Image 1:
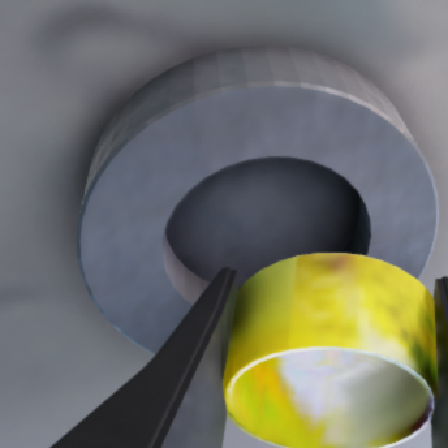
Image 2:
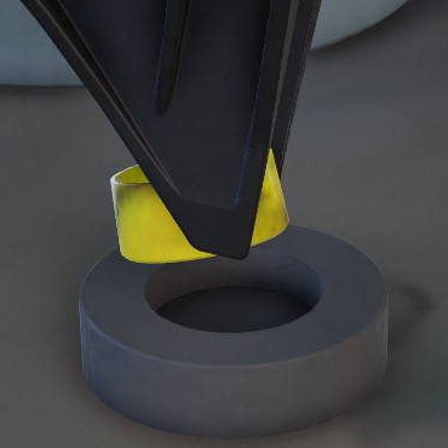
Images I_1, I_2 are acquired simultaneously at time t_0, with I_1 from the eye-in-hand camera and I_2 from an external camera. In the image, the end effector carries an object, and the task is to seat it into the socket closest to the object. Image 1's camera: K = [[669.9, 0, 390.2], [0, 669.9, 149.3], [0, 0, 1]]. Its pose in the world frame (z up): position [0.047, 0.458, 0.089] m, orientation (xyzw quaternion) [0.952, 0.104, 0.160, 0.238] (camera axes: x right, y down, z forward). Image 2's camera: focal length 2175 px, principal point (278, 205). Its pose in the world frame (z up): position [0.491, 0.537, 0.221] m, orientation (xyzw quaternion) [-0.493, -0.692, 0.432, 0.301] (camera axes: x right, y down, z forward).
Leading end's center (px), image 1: (336, 316)
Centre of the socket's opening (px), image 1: (270, 245)
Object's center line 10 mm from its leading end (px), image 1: (333, 364)
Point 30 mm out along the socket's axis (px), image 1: (290, 356)
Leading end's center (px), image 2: (205, 240)
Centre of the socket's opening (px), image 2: (233, 288)
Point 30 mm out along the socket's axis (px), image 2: (231, 172)
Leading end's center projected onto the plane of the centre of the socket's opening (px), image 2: (207, 308)
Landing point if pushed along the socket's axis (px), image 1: (320, 258)

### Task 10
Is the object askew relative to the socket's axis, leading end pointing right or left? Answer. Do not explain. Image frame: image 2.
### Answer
Right

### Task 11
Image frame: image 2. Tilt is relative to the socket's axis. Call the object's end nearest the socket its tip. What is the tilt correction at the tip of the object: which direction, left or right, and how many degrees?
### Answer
Left, 9°

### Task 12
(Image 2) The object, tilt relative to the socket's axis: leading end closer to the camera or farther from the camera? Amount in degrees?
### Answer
15° closer

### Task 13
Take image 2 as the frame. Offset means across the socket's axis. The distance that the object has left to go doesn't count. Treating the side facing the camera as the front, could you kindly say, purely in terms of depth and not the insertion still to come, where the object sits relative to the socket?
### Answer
In front of it
